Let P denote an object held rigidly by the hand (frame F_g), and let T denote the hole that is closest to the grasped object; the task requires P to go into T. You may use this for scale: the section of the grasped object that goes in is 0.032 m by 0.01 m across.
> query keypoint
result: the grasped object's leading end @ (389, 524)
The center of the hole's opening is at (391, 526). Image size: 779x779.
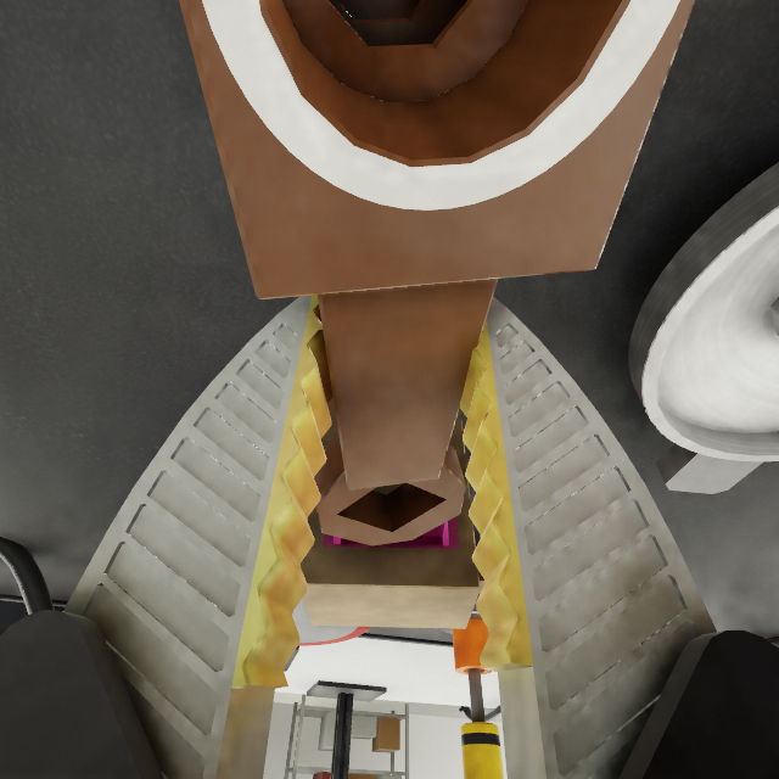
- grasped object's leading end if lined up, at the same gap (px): (391, 494)
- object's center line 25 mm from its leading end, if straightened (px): (388, 468)
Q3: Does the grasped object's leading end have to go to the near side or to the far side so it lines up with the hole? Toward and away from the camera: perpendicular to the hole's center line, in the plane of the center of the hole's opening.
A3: far side
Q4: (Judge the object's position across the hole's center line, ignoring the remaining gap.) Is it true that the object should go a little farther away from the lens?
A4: Yes
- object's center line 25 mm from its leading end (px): (388, 469)
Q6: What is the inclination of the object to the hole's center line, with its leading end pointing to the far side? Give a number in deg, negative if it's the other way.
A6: +0.3
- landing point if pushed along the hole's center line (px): (389, 554)
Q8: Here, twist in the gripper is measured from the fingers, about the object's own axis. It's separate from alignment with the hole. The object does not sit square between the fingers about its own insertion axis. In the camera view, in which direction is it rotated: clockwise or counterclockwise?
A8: Counterclockwise
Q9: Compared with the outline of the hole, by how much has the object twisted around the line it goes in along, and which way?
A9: Anticlockwise, 9.6°.
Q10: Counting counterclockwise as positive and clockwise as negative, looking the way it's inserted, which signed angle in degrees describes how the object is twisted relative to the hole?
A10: 9.6°
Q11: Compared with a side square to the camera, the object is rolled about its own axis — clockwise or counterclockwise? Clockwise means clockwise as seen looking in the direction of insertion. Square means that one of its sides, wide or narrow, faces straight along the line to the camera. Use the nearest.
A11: counterclockwise
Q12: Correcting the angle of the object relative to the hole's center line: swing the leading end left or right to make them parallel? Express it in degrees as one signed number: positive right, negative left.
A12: +0.1
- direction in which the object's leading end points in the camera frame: [0.00, 0.68, 0.73]
